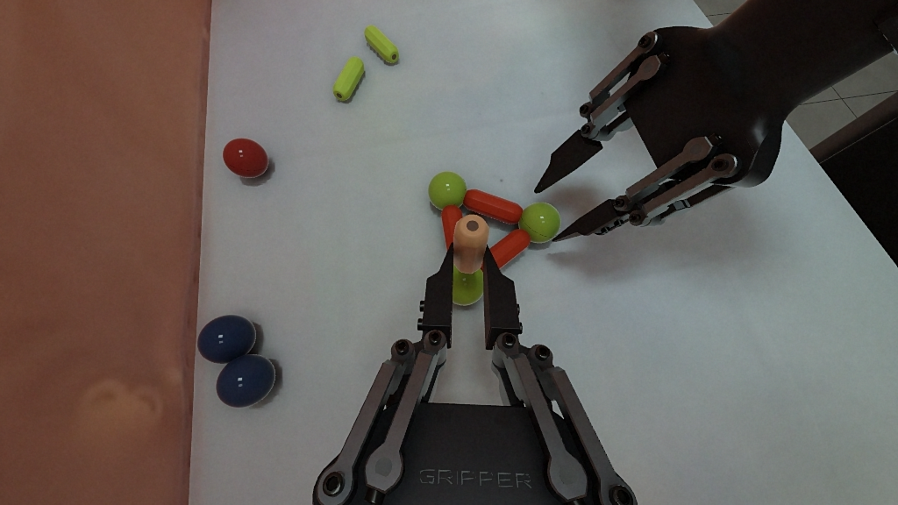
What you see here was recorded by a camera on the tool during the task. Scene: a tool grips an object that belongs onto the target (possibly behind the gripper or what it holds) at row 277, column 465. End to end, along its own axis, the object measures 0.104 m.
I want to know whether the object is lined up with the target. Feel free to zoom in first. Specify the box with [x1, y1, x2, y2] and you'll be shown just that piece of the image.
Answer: [410, 230, 510, 330]
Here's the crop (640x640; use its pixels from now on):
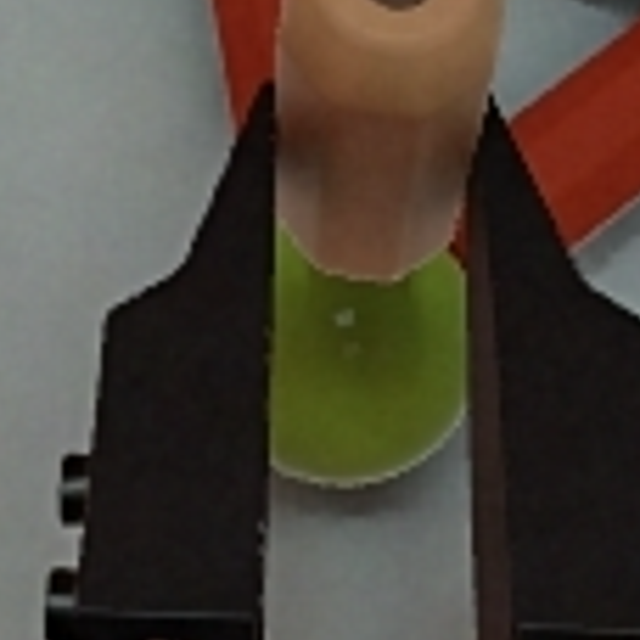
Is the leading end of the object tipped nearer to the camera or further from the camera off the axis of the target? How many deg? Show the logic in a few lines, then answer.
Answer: If it were straight, the object would be seen about 15° from end-on
It's seen about 19° from end-on
Its upper end leans 19 - 15 = 4° further from the camera, so its leading end points nearer to the camera
So: 4° nearer
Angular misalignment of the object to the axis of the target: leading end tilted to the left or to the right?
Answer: Right
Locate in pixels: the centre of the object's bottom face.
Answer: [353, 303]
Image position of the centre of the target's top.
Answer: [350, 306]
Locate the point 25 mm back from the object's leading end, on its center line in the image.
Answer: [364, 222]
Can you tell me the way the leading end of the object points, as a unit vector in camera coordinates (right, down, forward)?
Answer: [0.01, 0.40, 0.92]
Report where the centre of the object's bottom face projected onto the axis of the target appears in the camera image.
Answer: [351, 301]
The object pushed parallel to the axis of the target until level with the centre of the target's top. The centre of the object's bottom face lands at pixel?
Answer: [352, 307]
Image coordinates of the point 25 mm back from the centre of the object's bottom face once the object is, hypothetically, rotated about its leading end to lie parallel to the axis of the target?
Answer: [369, 239]
